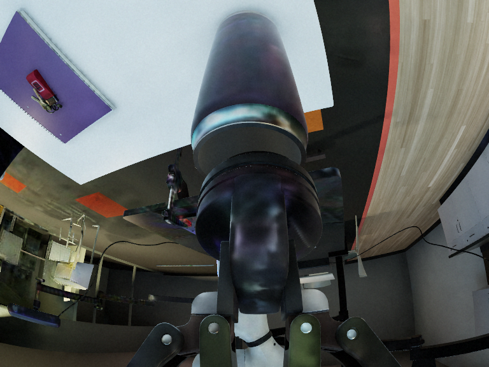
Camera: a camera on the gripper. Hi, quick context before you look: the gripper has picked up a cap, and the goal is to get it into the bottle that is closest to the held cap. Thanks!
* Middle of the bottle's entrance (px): (249, 163)
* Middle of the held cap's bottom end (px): (258, 194)
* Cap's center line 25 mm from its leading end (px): (258, 222)
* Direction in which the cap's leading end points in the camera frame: [0.03, -0.63, 0.78]
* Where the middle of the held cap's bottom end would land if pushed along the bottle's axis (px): (257, 173)
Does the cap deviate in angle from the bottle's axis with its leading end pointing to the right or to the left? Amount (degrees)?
Right, 1°
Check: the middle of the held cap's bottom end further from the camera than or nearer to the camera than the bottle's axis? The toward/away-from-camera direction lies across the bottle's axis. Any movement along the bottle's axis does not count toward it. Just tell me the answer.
Further
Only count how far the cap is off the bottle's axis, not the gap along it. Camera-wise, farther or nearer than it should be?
Farther
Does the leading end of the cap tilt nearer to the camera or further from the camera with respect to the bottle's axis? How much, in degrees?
Further, 21°
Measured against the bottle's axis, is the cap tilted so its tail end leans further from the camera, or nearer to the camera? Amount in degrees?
Nearer, 21°
